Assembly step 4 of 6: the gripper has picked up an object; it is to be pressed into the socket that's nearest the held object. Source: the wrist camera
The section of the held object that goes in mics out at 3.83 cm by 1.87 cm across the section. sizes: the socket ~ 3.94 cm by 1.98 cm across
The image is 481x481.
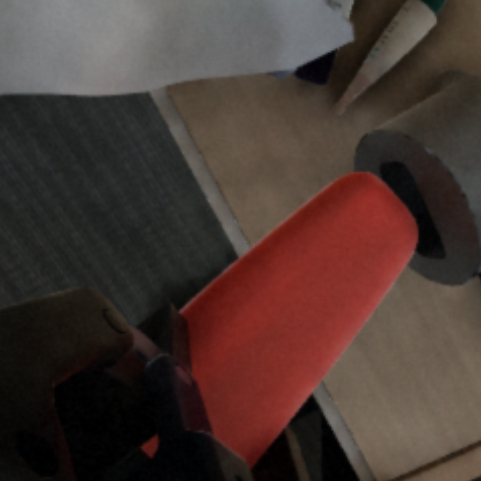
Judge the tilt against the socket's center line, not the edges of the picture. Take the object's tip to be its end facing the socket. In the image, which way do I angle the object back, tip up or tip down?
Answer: Tip down
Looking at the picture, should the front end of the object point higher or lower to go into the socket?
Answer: lower
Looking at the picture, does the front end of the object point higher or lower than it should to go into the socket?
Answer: higher
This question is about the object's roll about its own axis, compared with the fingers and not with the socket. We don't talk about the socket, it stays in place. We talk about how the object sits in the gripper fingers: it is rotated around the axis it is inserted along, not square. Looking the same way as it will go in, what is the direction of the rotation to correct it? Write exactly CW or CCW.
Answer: CW
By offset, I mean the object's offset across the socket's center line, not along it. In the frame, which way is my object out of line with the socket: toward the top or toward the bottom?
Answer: top
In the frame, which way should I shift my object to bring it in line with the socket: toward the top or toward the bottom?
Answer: bottom
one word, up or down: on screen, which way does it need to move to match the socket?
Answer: down
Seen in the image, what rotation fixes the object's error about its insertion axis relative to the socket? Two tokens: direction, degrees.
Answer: clockwise 14.2
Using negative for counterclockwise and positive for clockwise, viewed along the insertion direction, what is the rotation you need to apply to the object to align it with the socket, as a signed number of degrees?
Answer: +14.2°
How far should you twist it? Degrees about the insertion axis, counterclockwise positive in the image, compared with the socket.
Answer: -14.2
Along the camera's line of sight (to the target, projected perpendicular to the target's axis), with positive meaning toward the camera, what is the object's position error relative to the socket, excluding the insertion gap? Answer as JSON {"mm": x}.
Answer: {"mm": 5.7}
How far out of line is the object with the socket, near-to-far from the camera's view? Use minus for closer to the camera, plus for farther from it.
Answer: -5.7 mm
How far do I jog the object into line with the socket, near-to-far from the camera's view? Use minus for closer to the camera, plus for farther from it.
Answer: +5.7 mm
